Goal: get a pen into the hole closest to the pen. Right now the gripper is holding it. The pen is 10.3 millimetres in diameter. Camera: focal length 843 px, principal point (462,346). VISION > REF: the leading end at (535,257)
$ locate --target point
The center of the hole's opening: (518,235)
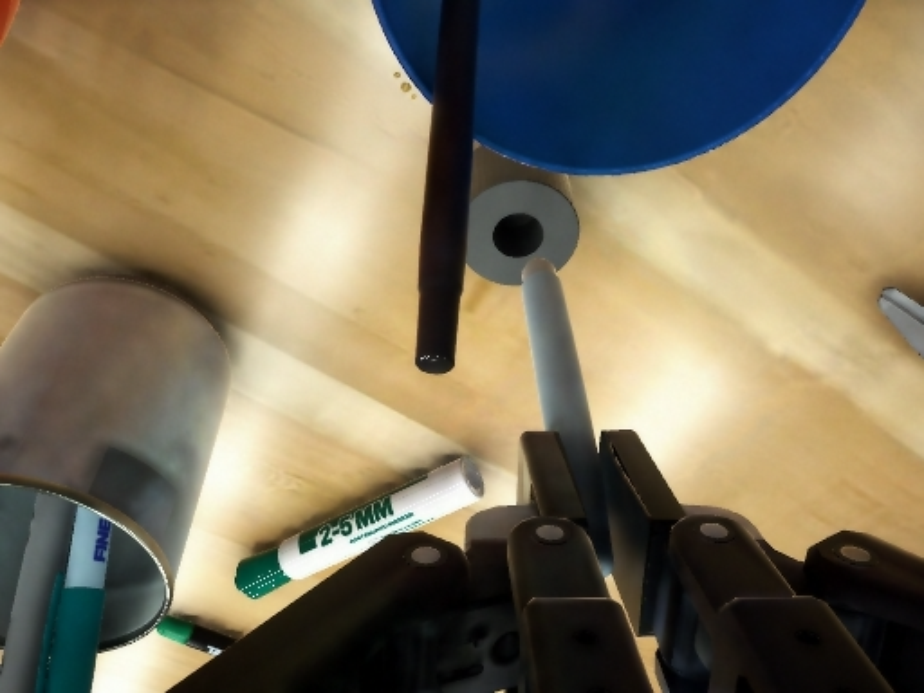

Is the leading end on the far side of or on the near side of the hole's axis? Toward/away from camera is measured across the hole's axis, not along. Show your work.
Leading end at (535,257), hole at (518,235)
Gap along the axis ≈ 15.7 mm
Pushed straight in, it lands at (531,227)
Its miss has a component of 6.6 px to the near side
Scale that way ≈ 3.08 px/mm
Offset = 6.6 / 3.08 = 2.1 mm
Final answer: Near side
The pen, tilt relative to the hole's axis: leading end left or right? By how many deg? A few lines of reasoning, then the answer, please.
Leading end at (535,257)
50 mm back along its center line: (558,378)
If it were straight, that would be at (554,379)
The difference has a component of 4.3 px right
At about 4.6 px/mm, that's 4.3 / 4.6 = 0.9 mm
Its back end leans asin(0.9 / 50) = 1° that way, so its leading end points left
Final answer: 1° left
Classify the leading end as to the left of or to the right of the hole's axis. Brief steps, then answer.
Leading end at (535,257), hole at (518,235)
Gap along the axis ≈ 15.7 mm
Pushed straight in, it lands at (531,227)
Its miss has a component of 14.0 px right
Scale that way ≈ 3.57 px/mm
Offset = 14.0 / 3.57 = 3.9 mm
Final answer: Right
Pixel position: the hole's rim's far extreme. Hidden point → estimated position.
(521,257)
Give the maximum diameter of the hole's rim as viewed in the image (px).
51
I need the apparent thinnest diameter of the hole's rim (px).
44
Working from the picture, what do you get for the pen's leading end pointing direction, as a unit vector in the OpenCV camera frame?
[-0.03, -0.61, 0.79]
